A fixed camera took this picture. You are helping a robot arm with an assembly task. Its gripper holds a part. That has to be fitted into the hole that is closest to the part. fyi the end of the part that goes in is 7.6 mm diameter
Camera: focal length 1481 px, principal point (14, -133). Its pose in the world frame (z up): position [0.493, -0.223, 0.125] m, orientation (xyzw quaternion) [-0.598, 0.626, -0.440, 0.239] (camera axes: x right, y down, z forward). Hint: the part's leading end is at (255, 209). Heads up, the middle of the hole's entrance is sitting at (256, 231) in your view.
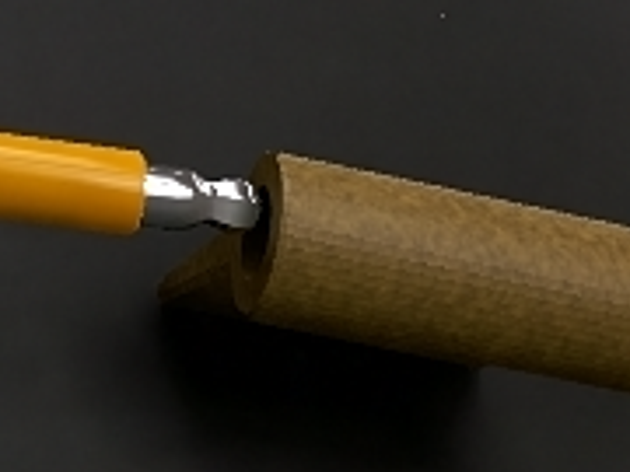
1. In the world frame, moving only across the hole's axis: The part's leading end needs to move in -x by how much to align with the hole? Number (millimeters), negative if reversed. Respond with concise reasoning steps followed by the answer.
Move down in the image ≈ 2.0 mm, along [-0.64, 0.15, -0.75]
Move away from the camera ≈ 2.2 mm, along [0.73, -0.17, -0.66]
x: 2.0 × -0.64 + 2.2 × 0.73 = 0.3 mm
So: -0.3
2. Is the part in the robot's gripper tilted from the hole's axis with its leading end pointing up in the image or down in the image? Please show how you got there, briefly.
Leading end at (255, 209)
10 mm back along its center line: (150, 195)
If it were straight, that would be at (151, 187)
The difference has a component of 8.2 px down in the image
At about 11.04 px/mm, that's 8.2 / 11.04 = 0.7 mm
Its tail end leans asin(0.7 / 10) = 4° that way, so its leading end points up in the image
So: Up
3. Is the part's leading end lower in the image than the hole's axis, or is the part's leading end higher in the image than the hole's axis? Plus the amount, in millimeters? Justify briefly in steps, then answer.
Leading end at (255, 209), hole at (256, 231)
Gap along the axis ≈ 1.0 mm
Pushed straight in, it lands at (266, 211)
Its miss has a component of 22.0 px up in the image
Scale that way ≈ 10.91 px/mm
Offset = 22.0 / 10.91 = 2.0 mm
So: 2.0 mm higher
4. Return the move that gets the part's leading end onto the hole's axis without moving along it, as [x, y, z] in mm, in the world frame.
[0.3, -0.1, -3.0]
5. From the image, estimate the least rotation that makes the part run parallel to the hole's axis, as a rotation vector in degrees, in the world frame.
[3, -1, -3]
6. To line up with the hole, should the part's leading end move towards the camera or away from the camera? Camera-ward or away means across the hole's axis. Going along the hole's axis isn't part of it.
Away
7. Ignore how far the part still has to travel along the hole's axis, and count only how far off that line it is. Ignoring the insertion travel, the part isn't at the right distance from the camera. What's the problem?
It's too close to the camera.
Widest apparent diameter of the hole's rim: 95 px
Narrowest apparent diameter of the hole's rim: 26 px
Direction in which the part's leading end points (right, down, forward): [0.98, 0.15, 0.09]
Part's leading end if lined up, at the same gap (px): (245, 229)
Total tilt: 4 deg
